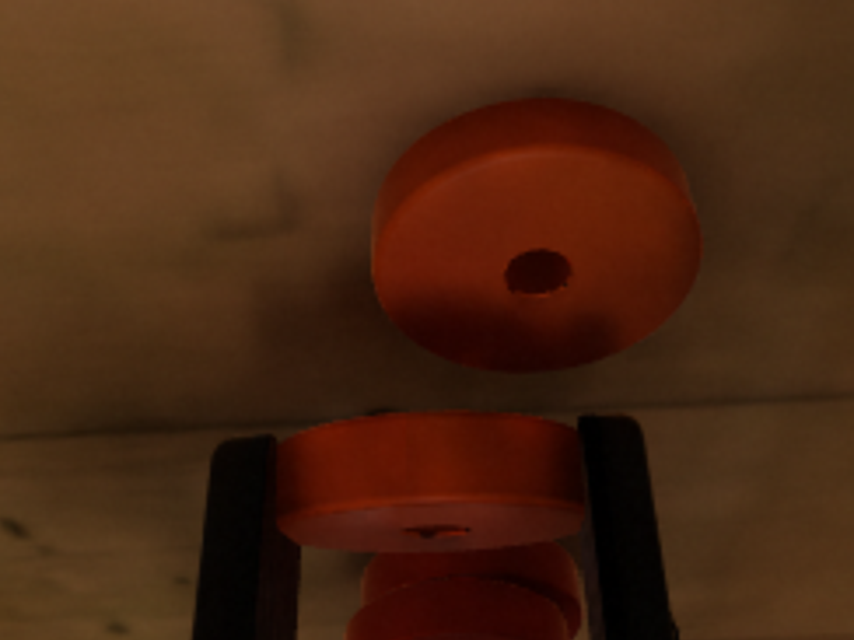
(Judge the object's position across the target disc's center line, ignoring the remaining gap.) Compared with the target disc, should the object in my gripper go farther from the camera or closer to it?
It should go closer to the camera.

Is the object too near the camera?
No

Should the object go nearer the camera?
Yes

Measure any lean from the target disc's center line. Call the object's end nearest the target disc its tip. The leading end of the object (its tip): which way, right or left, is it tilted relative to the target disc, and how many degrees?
Right, 2°

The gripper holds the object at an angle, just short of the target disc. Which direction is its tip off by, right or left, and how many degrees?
Right, 2 degrees

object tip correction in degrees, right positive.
-2

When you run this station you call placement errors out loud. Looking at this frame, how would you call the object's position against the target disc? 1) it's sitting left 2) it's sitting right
1

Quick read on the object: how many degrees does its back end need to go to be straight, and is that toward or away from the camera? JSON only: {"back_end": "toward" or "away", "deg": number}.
{"back_end": "toward", "deg": 22}
